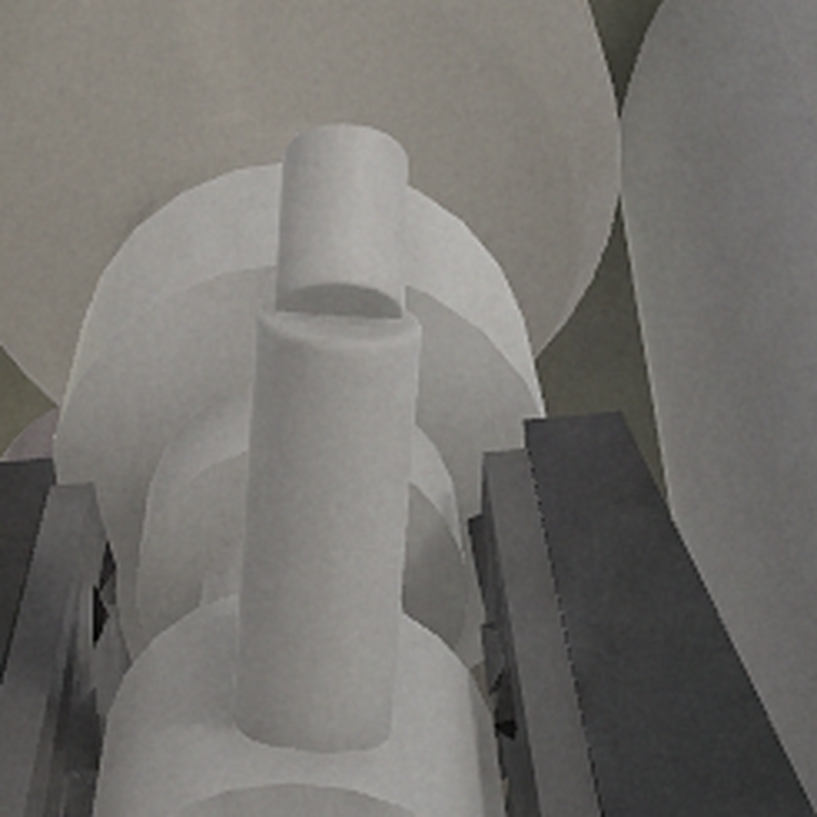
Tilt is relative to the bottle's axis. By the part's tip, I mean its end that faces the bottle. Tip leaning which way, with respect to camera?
Away from the camera.
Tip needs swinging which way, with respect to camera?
Toward the camera.
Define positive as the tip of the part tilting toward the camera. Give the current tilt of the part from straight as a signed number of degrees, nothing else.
-13
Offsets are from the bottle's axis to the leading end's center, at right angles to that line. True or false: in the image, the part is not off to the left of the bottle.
True
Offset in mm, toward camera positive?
1.7 mm
